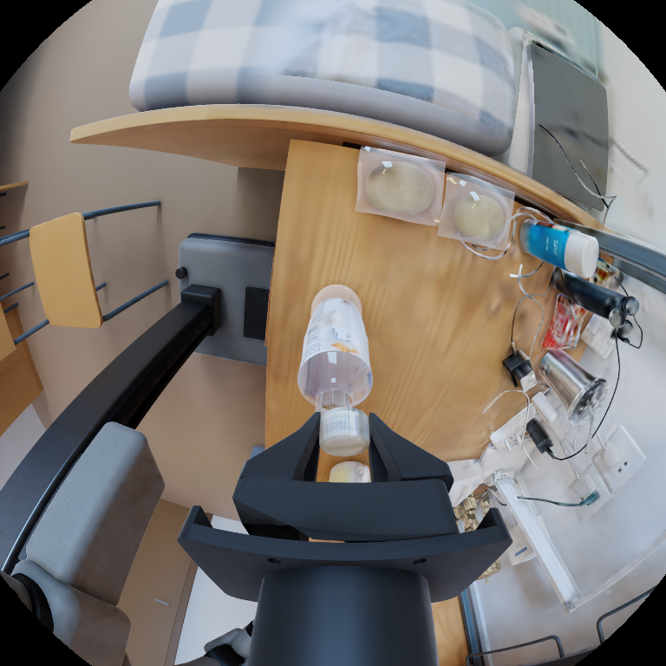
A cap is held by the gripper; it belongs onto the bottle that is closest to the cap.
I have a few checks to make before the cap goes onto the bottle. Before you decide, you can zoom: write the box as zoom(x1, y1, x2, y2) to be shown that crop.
zoom(260, 360, 400, 500)
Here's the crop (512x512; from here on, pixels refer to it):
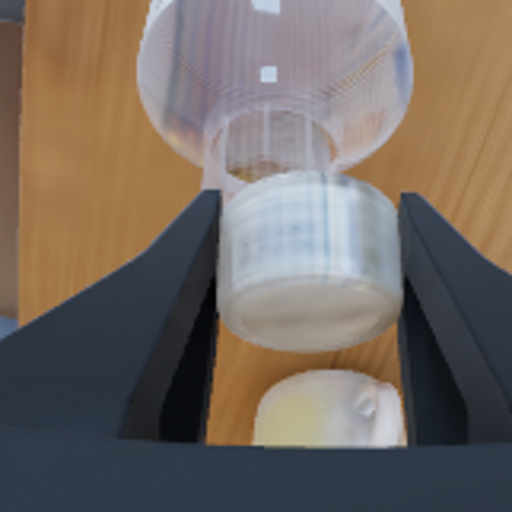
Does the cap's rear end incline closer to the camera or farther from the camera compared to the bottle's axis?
Farther
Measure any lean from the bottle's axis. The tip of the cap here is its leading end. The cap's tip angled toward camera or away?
toward
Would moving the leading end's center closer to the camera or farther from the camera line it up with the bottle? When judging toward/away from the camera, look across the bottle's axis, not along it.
Farther
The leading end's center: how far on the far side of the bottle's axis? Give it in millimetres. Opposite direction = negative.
-12.8
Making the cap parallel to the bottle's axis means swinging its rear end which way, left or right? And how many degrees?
Left, 1°
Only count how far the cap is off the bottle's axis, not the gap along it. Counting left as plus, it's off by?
-7.3 mm
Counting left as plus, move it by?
7.3 mm
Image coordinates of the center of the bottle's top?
[265, 202]
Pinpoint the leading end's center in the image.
[307, 215]
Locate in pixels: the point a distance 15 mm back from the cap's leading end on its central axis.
[310, 293]
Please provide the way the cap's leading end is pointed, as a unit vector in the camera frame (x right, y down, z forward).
[0.00, -0.63, 0.77]
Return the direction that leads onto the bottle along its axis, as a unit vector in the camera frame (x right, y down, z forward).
[0.02, -0.46, 0.89]
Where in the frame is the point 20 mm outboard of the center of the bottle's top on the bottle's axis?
[263, 282]
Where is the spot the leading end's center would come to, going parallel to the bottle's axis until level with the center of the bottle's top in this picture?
[306, 151]
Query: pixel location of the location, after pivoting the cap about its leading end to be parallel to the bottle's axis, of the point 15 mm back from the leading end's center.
[308, 282]
